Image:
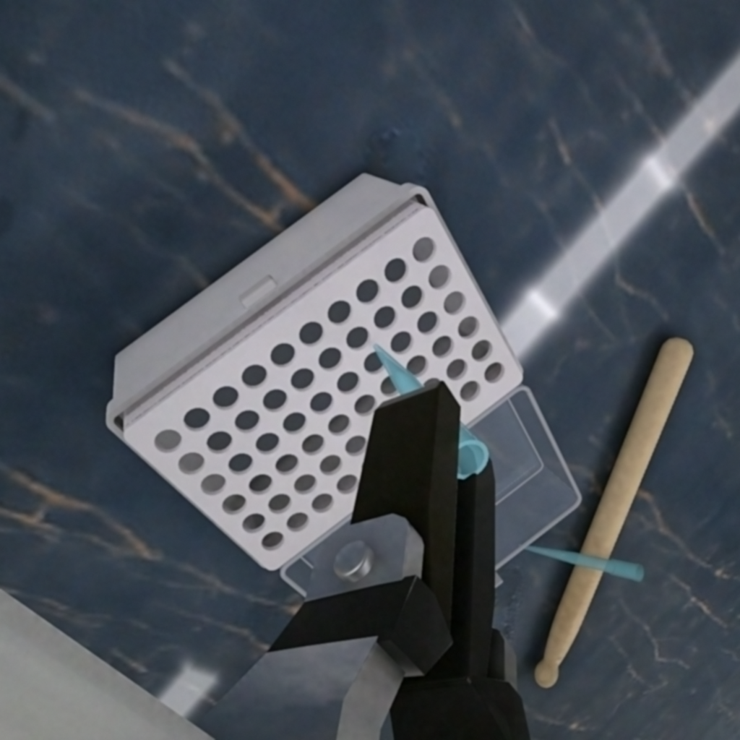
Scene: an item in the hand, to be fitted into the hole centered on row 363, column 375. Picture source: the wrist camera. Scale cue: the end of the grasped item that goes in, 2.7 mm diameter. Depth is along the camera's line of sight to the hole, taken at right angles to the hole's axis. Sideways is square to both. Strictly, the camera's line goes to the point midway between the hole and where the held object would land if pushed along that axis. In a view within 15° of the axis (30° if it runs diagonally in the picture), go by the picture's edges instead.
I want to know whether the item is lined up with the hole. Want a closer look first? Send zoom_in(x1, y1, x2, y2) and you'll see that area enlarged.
zoom_in(330, 300, 430, 400)
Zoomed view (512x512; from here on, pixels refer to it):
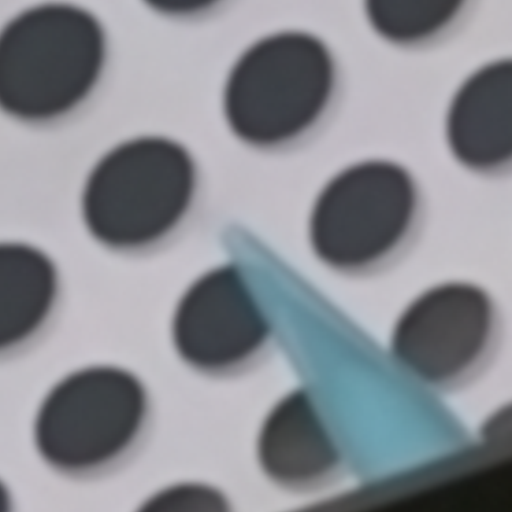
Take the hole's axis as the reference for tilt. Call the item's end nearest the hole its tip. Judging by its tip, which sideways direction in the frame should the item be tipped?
Left
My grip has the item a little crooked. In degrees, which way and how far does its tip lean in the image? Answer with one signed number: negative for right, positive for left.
-2°
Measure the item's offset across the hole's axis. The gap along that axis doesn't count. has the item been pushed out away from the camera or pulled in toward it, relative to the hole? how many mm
pulled in toward the camera, 5.4 mm
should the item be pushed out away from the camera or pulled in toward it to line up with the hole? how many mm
pushed out away from the camera, 5.4 mm
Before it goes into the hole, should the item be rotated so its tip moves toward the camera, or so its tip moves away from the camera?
It should be rotated so its tip moves toward the camera.
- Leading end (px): [232, 234]
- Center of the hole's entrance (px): [232, 321]
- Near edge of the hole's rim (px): [194, 282]
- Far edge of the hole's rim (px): [269, 360]
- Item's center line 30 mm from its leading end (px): [396, 431]
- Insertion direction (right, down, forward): [-0.34, -0.39, 0.86]
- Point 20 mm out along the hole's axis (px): [355, 457]
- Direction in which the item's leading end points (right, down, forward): [-0.28, -0.38, 0.88]
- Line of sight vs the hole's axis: 31 deg
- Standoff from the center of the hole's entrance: 1.5 mm
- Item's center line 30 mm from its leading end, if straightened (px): [430, 439]
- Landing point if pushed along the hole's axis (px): [223, 225]
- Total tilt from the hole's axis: 4 deg
